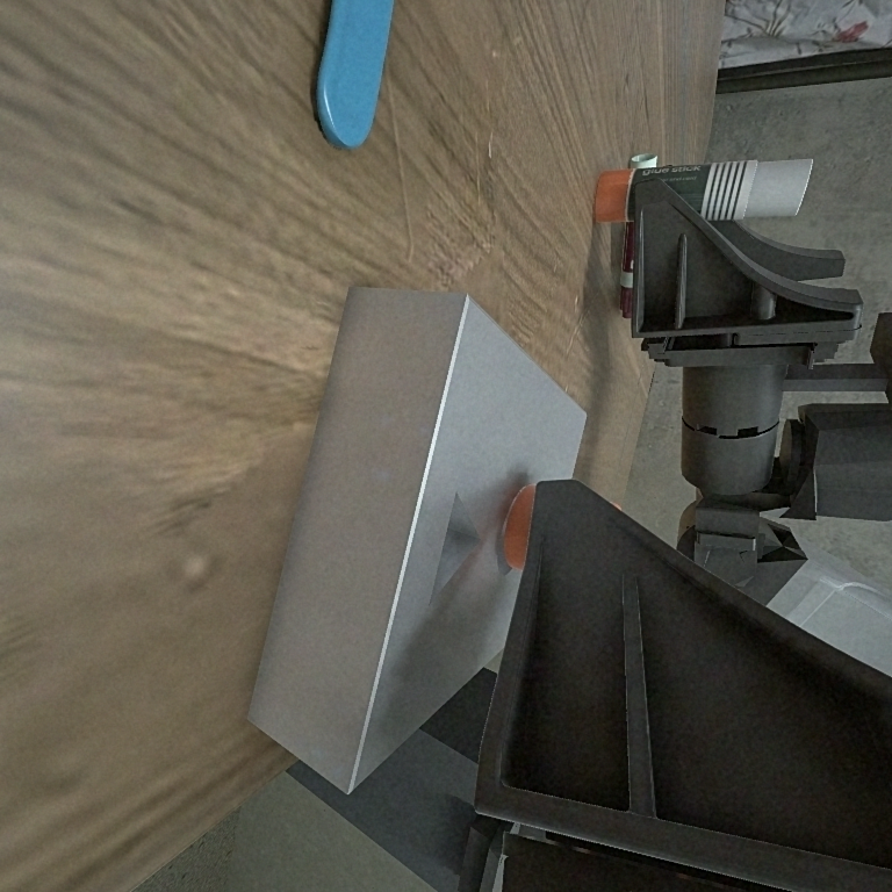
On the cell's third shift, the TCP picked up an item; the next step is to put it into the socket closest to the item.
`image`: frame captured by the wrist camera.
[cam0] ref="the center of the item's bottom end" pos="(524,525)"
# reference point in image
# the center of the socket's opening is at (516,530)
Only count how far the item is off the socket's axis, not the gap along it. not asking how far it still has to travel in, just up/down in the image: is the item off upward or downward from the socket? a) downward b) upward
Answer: b

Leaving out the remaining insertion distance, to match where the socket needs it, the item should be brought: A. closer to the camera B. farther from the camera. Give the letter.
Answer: B
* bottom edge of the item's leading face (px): (513,567)
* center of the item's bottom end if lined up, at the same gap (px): (529,534)

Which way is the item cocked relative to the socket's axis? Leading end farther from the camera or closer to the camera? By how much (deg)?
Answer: 8° farther

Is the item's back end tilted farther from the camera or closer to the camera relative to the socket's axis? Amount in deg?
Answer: 8° closer
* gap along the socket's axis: 4.5 mm
